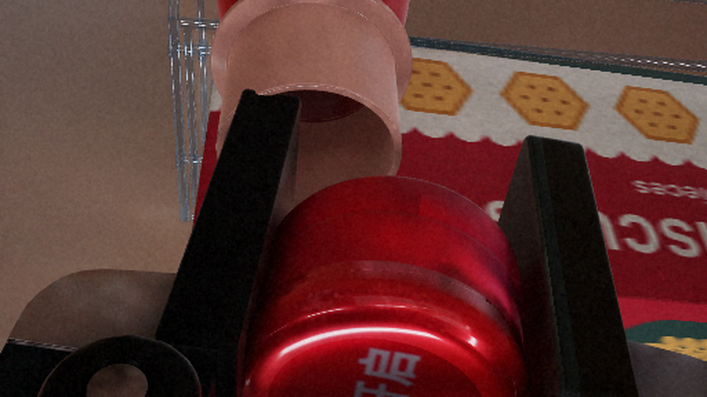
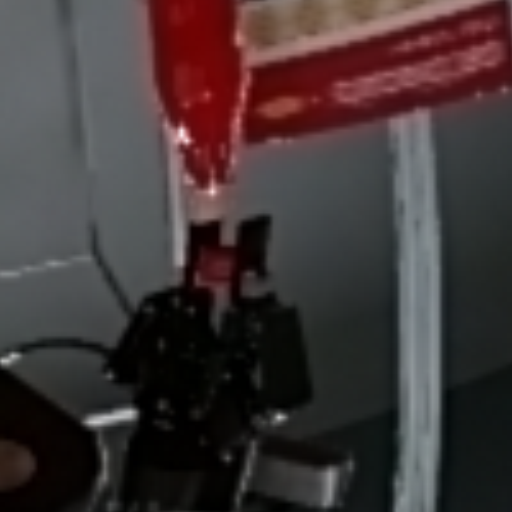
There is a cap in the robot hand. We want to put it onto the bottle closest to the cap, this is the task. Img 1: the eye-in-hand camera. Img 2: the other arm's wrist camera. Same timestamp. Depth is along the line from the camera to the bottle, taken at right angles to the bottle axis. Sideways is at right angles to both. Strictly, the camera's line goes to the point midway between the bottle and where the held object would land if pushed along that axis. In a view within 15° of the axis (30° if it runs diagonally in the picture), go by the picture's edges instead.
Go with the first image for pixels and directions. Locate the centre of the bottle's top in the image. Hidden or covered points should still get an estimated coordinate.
(309, 156)

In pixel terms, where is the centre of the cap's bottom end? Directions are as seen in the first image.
(390, 277)

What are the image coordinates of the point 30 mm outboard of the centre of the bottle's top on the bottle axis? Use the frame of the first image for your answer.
(306, 367)

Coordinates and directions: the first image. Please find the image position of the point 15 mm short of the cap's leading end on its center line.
(379, 380)

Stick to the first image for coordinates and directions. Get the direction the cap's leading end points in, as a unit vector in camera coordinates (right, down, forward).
[0.11, -0.58, 0.81]

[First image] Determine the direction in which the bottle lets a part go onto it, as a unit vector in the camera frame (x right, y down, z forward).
[-0.03, -0.75, 0.66]

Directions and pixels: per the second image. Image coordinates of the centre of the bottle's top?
(212, 216)

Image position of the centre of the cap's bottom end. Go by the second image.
(226, 248)

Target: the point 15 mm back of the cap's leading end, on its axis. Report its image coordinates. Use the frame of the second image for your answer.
(220, 276)

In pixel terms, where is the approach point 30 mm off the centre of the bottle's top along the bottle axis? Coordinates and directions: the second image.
(214, 269)

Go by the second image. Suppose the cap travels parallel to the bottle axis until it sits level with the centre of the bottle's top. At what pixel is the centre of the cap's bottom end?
(224, 215)

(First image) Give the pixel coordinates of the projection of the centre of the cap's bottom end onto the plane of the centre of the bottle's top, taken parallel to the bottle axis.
(382, 159)

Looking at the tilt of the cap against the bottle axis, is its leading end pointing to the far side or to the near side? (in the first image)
far side

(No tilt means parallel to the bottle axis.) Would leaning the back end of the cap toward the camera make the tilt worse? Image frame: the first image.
Yes

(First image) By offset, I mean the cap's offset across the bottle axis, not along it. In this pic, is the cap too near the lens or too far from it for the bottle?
Too far

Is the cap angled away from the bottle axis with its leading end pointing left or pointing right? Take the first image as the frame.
right

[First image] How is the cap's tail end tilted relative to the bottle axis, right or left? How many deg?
left, 8°
